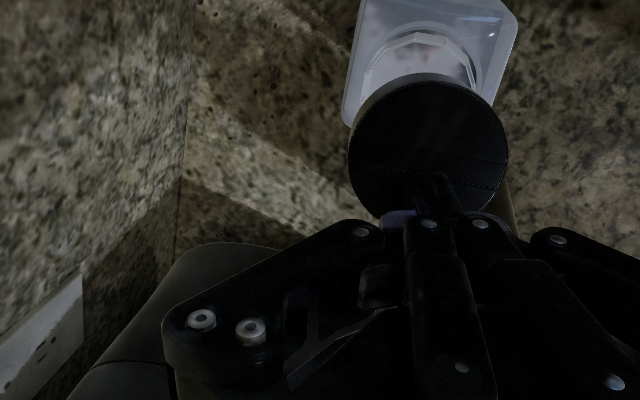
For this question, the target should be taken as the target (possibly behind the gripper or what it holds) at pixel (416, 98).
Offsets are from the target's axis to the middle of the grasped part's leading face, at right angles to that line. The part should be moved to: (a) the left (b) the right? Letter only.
a
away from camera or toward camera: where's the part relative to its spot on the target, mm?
away from camera, 9.8 mm
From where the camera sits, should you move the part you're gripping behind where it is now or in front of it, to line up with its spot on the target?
In front
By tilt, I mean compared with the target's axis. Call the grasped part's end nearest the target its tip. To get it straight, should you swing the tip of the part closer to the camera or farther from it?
closer
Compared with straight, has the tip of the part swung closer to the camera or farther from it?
farther
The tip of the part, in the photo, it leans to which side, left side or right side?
left
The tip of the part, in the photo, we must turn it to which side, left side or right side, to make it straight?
right
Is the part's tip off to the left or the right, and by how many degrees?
The left, 9°
